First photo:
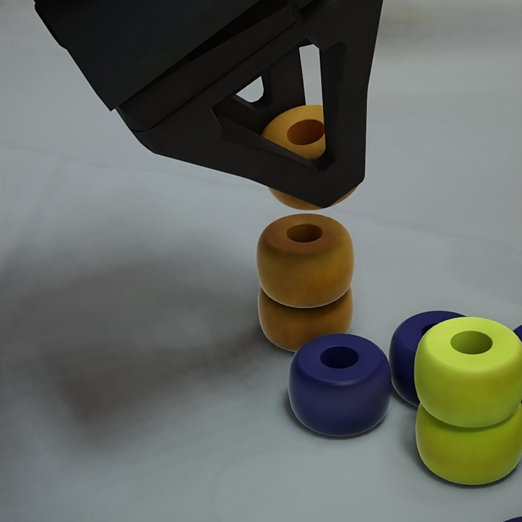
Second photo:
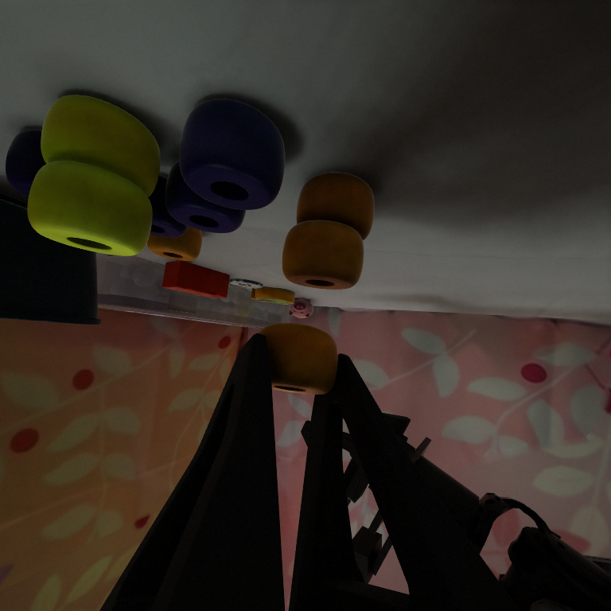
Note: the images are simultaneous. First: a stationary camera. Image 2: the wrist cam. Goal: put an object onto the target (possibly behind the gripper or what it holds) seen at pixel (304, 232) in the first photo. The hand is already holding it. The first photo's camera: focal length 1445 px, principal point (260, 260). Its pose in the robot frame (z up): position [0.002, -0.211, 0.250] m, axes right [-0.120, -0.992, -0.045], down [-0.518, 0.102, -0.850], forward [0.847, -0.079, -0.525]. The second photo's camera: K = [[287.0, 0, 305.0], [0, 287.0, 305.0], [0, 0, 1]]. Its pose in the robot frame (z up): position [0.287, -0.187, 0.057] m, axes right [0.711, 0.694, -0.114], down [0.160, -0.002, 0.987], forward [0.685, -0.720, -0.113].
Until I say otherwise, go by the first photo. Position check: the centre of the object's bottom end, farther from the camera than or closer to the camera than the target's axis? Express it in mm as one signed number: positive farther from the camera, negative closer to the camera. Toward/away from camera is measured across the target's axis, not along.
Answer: -3.8

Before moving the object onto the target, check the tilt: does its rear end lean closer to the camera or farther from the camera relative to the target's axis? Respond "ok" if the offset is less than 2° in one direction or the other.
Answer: Closer

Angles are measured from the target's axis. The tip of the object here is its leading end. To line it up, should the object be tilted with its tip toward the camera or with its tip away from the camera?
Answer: Tilt it 13° with its tip toward the camera.

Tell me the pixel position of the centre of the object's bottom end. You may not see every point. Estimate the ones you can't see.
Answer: (317, 181)

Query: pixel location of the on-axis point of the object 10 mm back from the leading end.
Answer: (311, 155)

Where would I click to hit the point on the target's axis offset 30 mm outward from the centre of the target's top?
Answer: (301, 139)

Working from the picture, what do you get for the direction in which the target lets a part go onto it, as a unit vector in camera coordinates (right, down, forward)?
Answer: [0.05, 0.85, 0.53]

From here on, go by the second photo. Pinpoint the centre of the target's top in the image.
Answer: (319, 283)

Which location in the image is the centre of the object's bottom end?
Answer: (298, 334)

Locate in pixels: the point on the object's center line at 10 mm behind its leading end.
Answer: (294, 362)

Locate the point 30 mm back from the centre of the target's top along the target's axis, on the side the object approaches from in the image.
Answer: (310, 369)

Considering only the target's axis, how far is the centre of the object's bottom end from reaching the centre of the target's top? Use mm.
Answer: 18.6 mm

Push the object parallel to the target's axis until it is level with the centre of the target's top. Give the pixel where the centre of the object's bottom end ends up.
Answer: (304, 281)

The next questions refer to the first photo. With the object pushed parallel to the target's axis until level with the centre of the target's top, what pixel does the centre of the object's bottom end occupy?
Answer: (318, 238)
